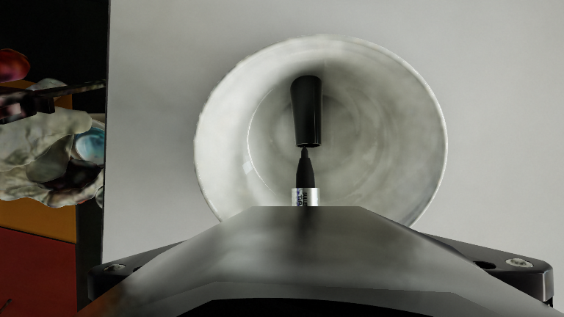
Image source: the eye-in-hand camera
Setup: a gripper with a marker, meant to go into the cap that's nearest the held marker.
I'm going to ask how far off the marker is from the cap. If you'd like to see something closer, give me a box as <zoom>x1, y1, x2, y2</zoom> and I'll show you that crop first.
<zoom>250, 130, 350, 230</zoom>
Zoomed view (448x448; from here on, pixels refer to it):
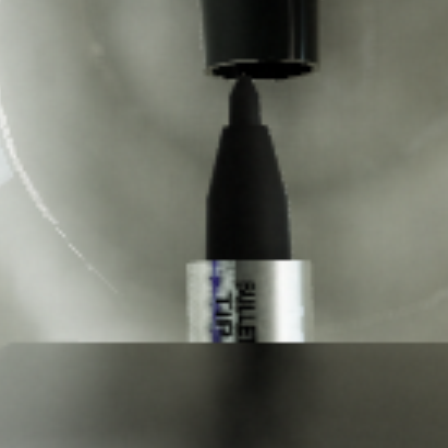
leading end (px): (244, 74)
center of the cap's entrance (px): (262, 70)
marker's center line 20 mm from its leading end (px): (248, 232)
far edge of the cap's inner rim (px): (261, 79)
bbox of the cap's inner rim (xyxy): [211, 60, 313, 79]
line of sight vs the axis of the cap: 79°
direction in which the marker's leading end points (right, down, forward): [-0.02, -0.99, 0.14]
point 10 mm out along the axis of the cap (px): (264, 145)
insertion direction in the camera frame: [-0.02, -0.99, 0.15]
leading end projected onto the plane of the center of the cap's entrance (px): (243, 61)
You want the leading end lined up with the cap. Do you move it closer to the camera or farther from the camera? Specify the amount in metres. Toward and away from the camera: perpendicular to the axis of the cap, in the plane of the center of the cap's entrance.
Unclear from this view: probably between 0.0010 m closer and 0.0090 m farther. I'd look again from closer, or from another side.
